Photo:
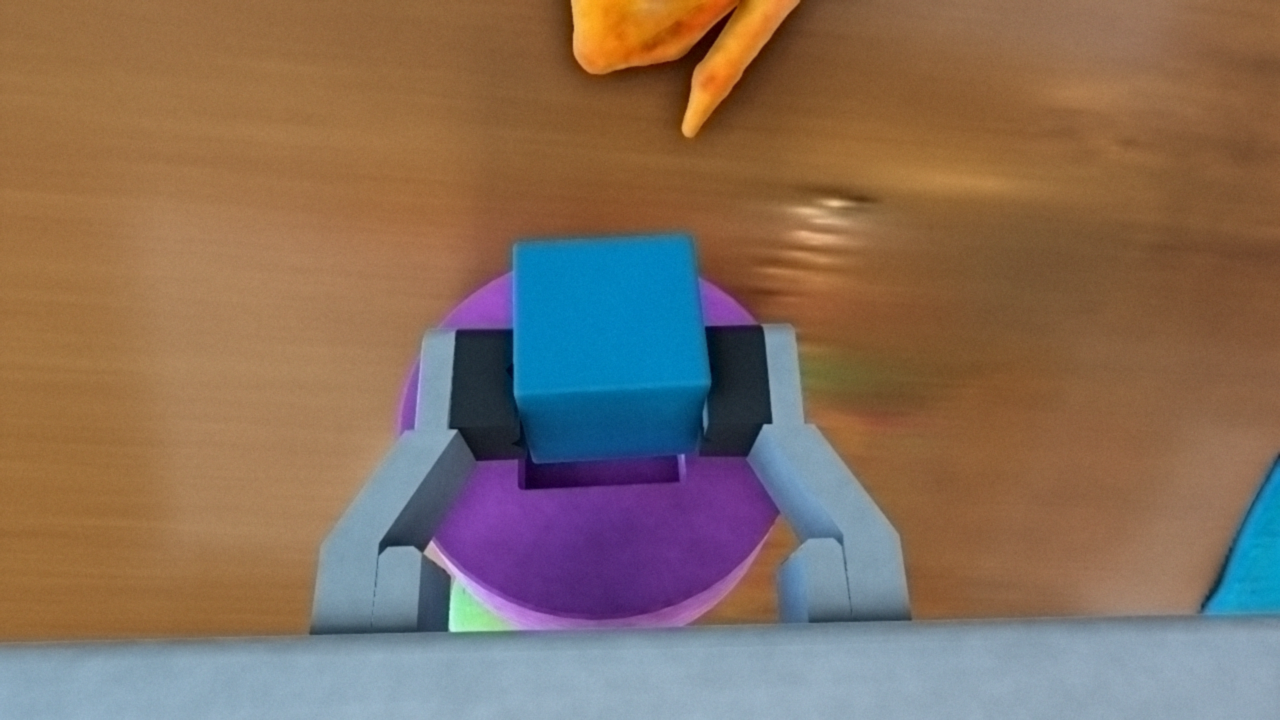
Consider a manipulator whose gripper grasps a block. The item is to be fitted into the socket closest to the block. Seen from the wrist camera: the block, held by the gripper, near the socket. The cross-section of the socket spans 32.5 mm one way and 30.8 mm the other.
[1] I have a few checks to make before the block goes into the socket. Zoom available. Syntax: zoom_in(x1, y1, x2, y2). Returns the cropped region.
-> zoom_in(380, 260, 760, 640)
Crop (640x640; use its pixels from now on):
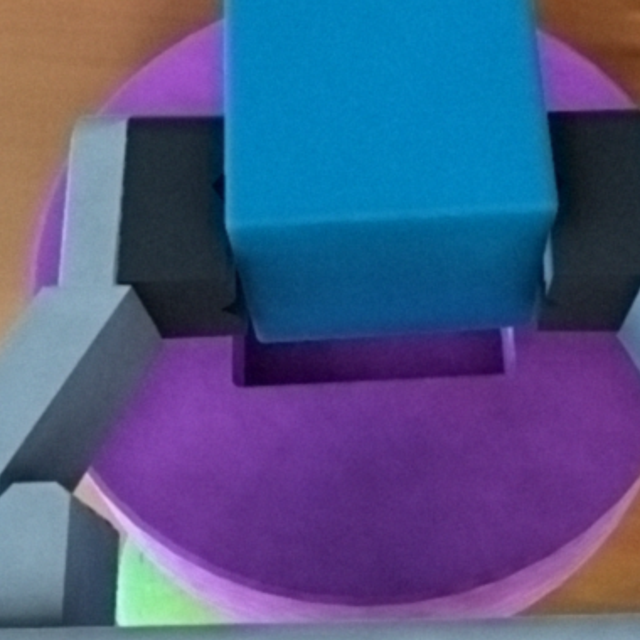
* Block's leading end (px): (388, 219)
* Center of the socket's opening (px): (370, 258)
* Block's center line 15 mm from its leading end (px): (386, 154)
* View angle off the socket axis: 25 deg
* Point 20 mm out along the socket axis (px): (366, 178)
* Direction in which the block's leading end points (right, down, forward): [-0.02, 0.46, 0.89]
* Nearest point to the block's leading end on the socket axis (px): (367, 196)
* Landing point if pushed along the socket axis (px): (389, 280)
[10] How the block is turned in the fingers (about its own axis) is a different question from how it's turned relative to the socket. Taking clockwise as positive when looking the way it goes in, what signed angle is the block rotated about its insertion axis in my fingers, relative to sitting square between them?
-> -3°
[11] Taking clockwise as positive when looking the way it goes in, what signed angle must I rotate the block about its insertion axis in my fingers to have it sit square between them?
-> 3°
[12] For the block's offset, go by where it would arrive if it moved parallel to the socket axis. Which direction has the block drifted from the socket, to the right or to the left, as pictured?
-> It has drifted to the right.
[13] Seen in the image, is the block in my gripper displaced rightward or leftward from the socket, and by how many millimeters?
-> Rightward, 2.2 mm
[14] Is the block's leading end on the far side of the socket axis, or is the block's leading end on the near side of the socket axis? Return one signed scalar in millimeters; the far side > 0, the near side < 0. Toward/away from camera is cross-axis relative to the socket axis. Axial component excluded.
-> -2.9
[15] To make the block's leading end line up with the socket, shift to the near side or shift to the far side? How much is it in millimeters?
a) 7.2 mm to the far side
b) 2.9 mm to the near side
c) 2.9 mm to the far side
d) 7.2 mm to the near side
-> c
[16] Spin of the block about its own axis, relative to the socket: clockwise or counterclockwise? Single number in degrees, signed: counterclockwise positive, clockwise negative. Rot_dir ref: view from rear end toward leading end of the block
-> 1
